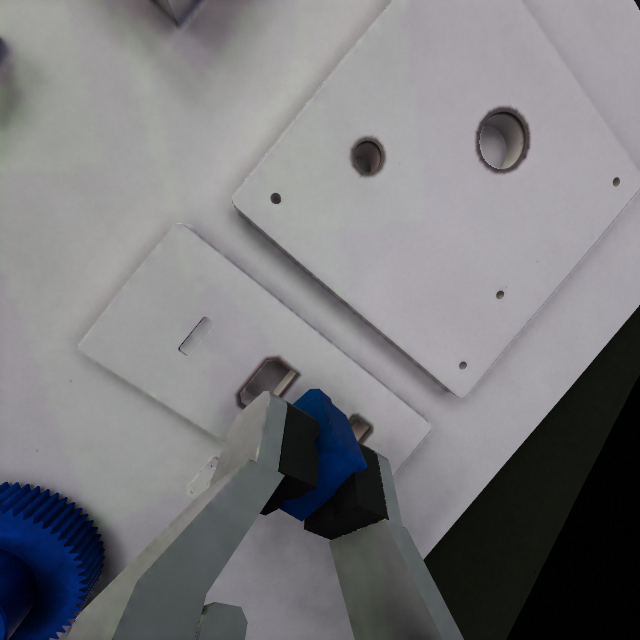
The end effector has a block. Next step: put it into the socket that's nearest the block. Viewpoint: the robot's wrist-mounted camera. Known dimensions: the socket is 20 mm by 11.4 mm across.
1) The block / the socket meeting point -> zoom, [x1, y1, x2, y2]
[220, 330, 400, 510]
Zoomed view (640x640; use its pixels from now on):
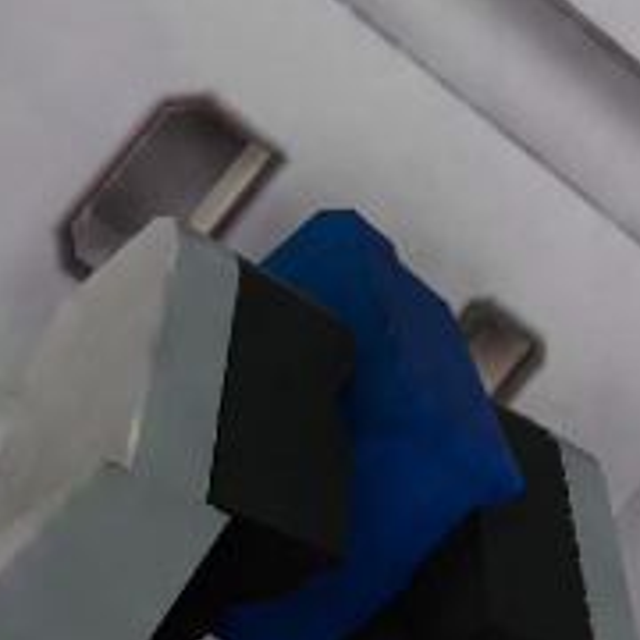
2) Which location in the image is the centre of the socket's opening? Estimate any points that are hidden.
[163, 202]
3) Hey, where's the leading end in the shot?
[296, 280]
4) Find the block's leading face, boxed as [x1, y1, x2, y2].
[214, 207, 393, 357]
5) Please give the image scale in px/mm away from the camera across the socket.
9.8
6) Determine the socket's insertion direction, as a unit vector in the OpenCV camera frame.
[-0.15, -0.14, 0.98]
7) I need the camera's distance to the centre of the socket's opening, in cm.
9.6 cm
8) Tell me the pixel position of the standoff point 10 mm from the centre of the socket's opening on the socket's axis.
[158, 247]
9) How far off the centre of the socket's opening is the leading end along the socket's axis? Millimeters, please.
10.5 mm
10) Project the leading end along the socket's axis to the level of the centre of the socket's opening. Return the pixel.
[287, 230]
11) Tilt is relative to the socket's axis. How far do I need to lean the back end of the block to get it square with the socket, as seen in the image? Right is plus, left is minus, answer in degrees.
-2°
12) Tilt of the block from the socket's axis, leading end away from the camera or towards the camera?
Towards
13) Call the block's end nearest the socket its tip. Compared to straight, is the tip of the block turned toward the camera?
Yes
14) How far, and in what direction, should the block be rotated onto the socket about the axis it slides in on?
7 degrees counterclockwise
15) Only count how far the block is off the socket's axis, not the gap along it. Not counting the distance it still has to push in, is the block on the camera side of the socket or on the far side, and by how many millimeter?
On the far side, 3.9 mm.
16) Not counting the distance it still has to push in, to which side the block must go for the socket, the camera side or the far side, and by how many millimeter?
To the camera side, 3.9 mm.
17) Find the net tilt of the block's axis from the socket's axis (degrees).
11°
